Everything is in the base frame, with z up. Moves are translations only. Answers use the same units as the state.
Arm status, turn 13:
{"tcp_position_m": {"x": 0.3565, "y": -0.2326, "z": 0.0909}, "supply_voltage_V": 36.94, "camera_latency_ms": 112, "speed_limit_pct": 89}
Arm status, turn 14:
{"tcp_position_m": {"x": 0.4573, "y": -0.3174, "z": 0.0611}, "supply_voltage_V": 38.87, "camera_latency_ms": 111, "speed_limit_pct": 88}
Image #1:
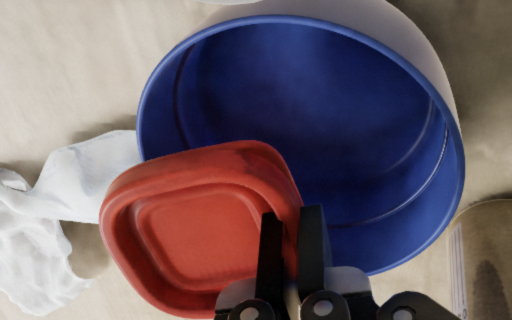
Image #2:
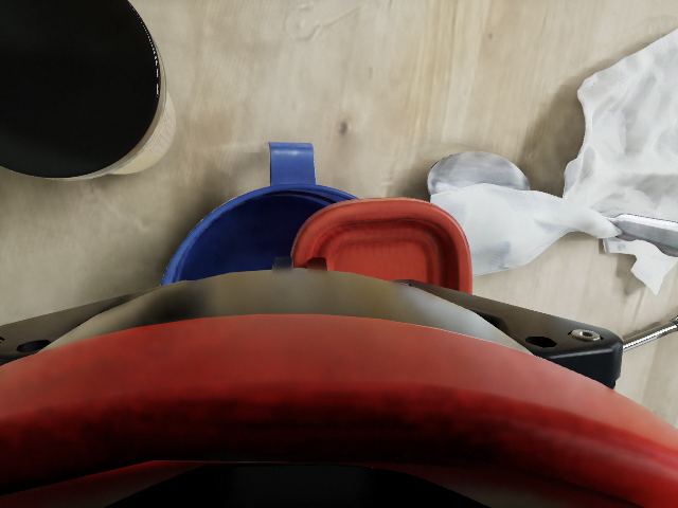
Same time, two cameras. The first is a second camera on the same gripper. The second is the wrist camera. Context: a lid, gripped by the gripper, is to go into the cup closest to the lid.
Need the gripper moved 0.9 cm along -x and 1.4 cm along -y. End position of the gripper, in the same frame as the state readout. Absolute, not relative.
{"x": 0.4483, "y": -0.3314, "z": 0.0611}

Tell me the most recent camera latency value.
111 ms

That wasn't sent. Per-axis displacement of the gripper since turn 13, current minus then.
{"x": 0.1008, "y": -0.0848, "z": -0.0298}

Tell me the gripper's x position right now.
0.4573 m
